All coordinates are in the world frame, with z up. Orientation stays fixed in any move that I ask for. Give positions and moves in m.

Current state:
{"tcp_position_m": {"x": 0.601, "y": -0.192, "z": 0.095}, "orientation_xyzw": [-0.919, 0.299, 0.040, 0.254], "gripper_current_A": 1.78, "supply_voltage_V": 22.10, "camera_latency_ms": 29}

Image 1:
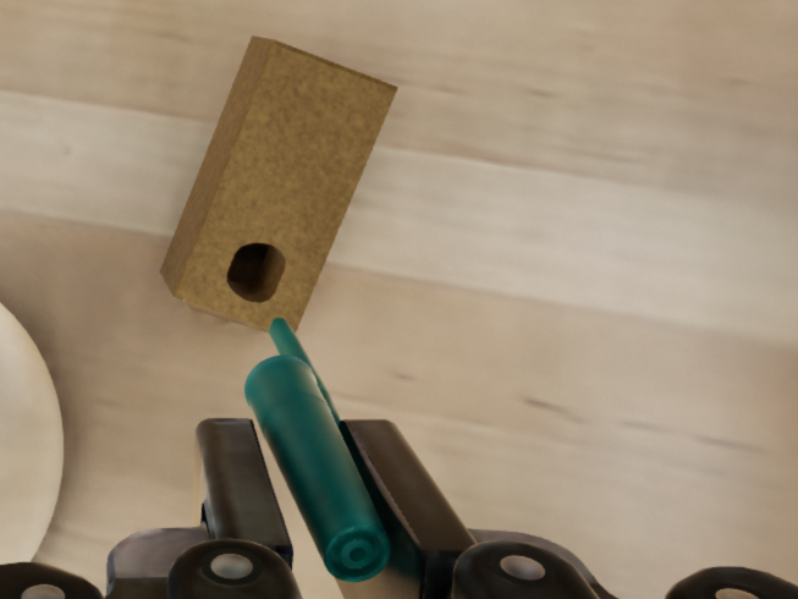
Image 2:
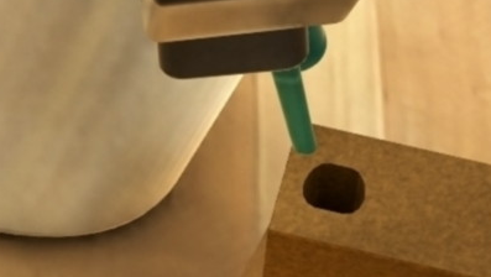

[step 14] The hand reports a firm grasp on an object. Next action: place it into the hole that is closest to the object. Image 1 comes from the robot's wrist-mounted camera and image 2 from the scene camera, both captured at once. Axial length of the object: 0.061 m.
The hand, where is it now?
{"x": 0.601, "y": -0.192, "z": 0.095}
